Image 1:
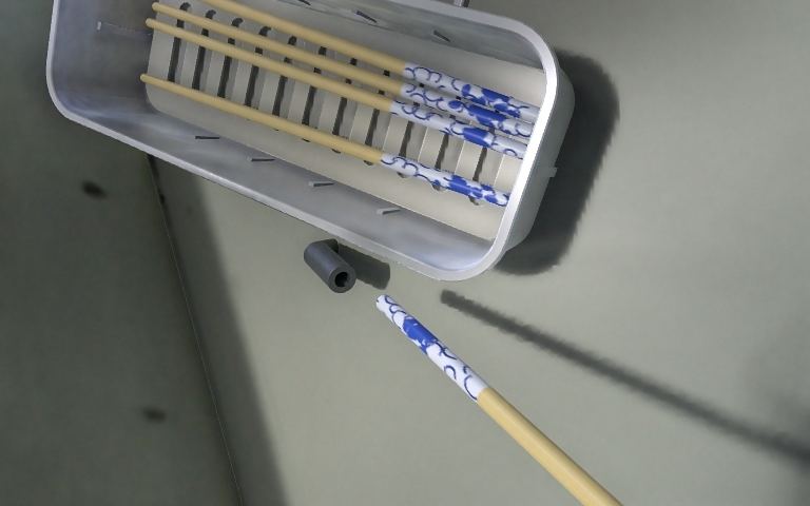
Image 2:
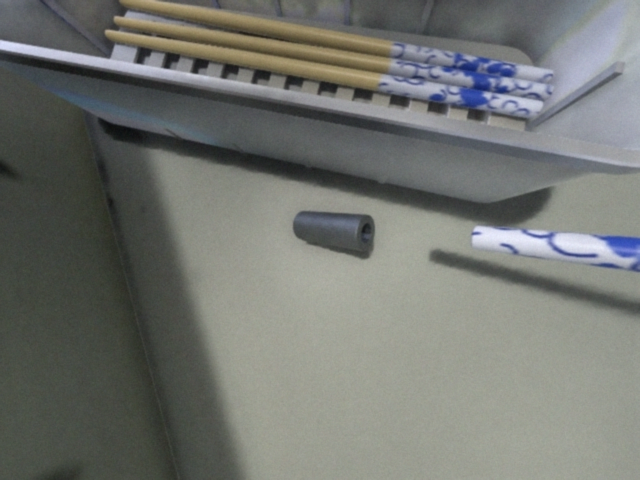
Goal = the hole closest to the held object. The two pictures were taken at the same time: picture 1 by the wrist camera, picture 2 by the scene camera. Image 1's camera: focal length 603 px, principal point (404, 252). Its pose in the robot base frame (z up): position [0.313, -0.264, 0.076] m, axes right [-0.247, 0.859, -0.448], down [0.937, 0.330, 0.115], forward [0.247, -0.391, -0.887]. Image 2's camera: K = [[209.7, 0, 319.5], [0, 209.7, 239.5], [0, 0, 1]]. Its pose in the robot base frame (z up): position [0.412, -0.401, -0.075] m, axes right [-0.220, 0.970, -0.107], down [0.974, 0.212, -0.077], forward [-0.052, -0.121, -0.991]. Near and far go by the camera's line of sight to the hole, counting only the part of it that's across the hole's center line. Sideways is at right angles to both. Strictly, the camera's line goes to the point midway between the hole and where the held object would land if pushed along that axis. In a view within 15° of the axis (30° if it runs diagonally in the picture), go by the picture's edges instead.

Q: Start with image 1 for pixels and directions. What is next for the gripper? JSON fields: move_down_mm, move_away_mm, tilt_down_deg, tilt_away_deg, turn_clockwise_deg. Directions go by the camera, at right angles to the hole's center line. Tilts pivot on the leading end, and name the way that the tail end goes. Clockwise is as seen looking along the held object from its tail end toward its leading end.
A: {"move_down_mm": 5.4, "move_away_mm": -1.6, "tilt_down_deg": 0, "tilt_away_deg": 0, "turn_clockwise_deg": 0}
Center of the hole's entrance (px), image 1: (342, 279)
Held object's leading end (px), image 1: (382, 301)
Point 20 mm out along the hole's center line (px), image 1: (359, 296)
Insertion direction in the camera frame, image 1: [-0.47, -0.34, 0.82]
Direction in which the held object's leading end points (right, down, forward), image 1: [-0.47, -0.34, 0.81]
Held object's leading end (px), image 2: (471, 237)
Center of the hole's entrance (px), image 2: (366, 233)
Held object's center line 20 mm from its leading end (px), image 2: (574, 247)
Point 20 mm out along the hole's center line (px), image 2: (421, 240)
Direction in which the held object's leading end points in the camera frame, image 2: [-0.75, -0.14, 0.65]
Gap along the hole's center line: 32.3 mm
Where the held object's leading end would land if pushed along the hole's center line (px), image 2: (373, 226)
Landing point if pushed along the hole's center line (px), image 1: (352, 273)
